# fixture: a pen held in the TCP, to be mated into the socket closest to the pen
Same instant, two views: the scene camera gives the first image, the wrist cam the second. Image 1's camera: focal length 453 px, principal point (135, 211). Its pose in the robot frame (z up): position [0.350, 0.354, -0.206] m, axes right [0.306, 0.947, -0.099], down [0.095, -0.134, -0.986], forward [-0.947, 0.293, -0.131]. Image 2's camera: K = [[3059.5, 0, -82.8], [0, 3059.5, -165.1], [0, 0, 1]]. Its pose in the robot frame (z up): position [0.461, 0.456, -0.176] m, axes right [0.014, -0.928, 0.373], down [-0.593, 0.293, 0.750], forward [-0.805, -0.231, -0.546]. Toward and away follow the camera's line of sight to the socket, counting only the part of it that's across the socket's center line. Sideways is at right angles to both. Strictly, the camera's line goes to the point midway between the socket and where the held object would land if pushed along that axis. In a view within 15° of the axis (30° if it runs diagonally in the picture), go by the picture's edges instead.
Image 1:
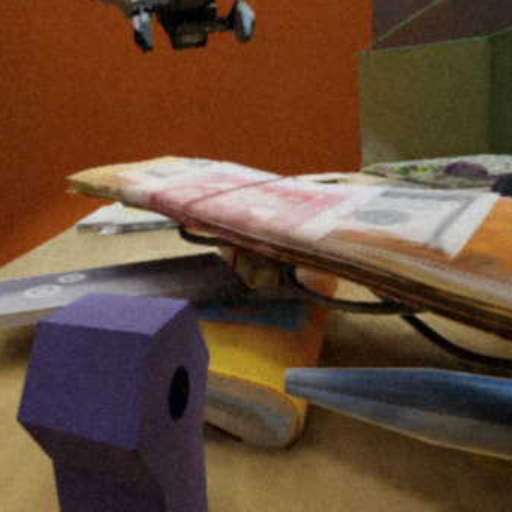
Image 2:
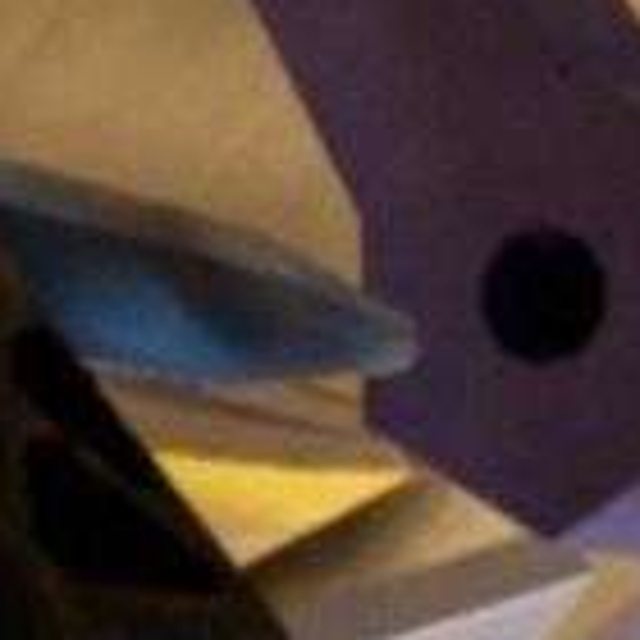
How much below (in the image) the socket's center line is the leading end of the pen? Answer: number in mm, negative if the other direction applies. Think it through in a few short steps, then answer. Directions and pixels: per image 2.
Leading end at (391, 340), socket at (541, 294)
Gap along the axis ≈ 17.4 mm
Pushed straight in, it lands at (528, 367)
Its miss has a component of 73.6 px down in the image
Scale that way ≈ 15.32 px/mm
Offset = 73.6 / 15.32 = 4.8 mm
Answer: 4.8

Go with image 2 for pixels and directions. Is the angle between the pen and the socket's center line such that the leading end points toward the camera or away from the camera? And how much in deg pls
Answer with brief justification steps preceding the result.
If it were straight, the pen would be seen about 31° from end-on
It's seen about 32° from end-on
Its rear end leans 32 - 31 = 1° away from the camera, so its leading end points toward the camera
Answer: toward, 1 degree

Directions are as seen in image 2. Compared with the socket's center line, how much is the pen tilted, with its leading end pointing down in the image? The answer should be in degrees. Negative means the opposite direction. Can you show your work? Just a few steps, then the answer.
Leading end at (391, 340)
30 mm back along its center line: (95, 281)
If it were straight, that would be at (104, 283)
The difference has a component of 0.0 px down in the image
At about 18.59 px/mm, that's 0.0 / 18.59 = 0.0 mm
Its rear end leans asin(0.0 / 30) = 0° that way
Answer: 0

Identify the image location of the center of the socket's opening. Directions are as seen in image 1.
(179, 393)

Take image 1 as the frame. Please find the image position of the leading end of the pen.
(285, 380)

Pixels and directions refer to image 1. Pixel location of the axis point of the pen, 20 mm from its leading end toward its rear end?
(434, 403)

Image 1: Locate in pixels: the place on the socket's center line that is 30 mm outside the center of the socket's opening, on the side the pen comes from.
(374, 428)

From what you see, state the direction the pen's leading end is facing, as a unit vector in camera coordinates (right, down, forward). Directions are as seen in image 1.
[-0.88, 0.01, 0.47]

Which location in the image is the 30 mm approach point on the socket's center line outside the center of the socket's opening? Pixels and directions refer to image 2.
(295, 236)

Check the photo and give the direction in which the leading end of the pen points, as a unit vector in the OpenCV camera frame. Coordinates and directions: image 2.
[0.65, 0.23, 0.73]

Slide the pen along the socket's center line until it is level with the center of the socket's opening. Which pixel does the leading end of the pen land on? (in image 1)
(185, 365)

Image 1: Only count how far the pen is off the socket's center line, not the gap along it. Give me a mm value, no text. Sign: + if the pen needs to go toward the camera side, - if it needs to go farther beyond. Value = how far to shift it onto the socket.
1.1

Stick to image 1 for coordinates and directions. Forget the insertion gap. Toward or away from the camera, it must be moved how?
Toward the camera
